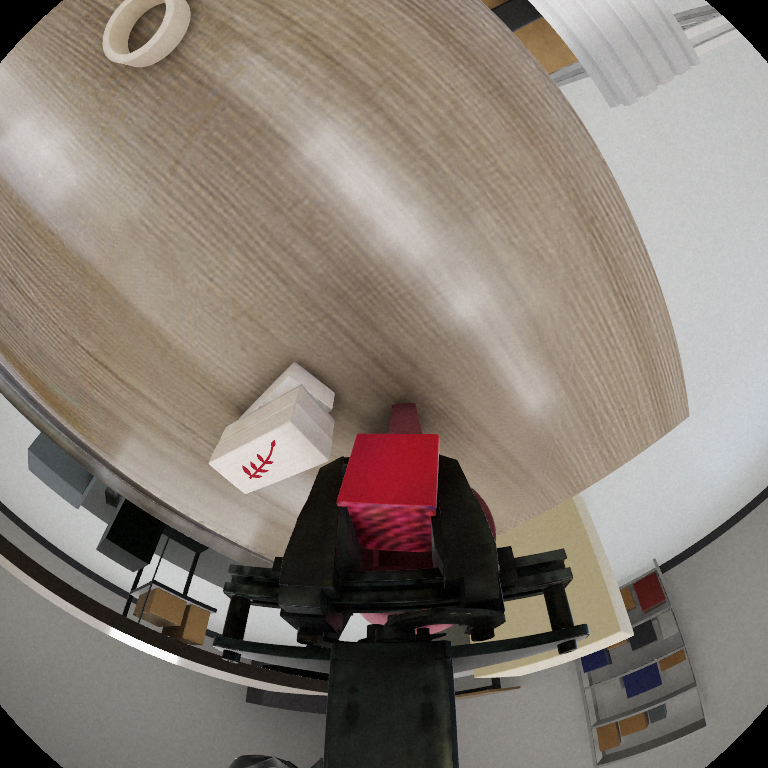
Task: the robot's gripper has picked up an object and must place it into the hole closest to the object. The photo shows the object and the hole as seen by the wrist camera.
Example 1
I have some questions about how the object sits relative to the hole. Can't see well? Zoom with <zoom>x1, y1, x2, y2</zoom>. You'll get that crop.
<zoom>330, 420, 510, 600</zoom>
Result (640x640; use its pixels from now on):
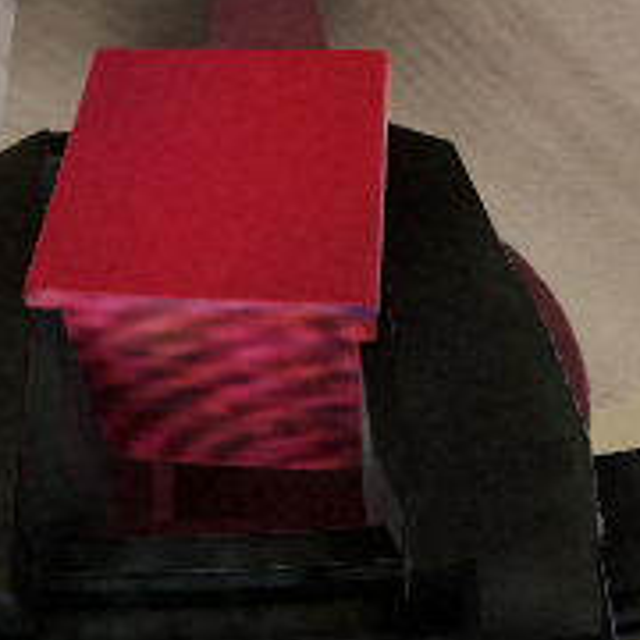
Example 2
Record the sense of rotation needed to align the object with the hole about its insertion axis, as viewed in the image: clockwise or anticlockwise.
anticlockwise
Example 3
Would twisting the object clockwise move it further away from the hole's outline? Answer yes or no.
Yes
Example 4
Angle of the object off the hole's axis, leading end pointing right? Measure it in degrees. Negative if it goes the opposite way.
0
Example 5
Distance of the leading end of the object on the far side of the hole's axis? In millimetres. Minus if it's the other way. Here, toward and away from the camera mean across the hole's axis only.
-0.6
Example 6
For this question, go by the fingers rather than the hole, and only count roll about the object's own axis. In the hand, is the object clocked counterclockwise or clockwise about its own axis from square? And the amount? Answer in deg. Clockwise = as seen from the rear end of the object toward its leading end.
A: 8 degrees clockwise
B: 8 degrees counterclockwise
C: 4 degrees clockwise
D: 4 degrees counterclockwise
A
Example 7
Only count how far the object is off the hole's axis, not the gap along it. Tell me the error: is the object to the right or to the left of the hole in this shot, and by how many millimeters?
To the left, 3.5 millimeters
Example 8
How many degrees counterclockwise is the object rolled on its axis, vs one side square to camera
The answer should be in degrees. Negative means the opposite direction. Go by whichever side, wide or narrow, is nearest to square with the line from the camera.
-14
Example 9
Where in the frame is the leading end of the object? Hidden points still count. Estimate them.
(246, 344)
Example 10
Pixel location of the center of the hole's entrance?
(285, 396)
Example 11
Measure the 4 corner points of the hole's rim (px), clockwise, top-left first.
(158, 295), (402, 278), (430, 504), (152, 522)
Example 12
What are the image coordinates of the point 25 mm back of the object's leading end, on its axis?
(222, 187)
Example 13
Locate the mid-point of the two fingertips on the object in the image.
(222, 208)
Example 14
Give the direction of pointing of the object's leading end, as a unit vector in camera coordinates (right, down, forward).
[0.11, 0.83, 0.55]
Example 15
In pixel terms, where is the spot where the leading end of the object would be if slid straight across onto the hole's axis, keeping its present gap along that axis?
(279, 335)
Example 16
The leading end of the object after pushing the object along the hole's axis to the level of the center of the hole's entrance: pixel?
(255, 404)
